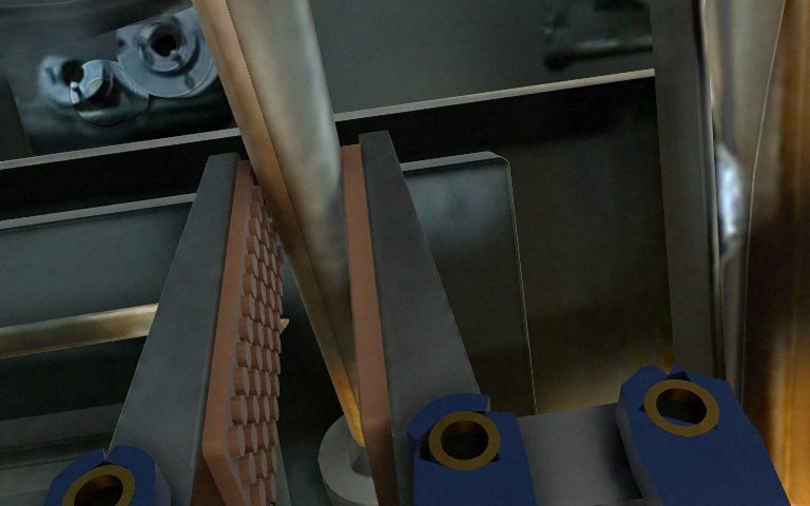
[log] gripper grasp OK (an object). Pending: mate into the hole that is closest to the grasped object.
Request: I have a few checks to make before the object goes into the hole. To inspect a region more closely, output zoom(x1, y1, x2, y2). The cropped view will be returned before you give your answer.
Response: zoom(320, 370, 440, 490)
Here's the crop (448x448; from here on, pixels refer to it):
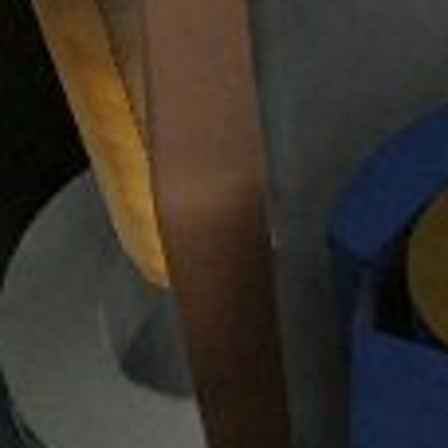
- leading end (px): (205, 209)
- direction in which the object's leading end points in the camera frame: [0.07, 0.55, 0.83]
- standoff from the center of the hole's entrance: 4.7 mm
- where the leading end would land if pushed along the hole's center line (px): (214, 243)
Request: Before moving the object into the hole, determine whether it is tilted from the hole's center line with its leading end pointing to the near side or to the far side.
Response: far side
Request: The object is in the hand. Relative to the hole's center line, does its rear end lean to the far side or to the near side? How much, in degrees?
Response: near side, 11 degrees
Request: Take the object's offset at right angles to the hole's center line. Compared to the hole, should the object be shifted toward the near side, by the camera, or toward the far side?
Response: Toward the near side, 4.5 mm.
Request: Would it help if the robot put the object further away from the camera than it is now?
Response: No
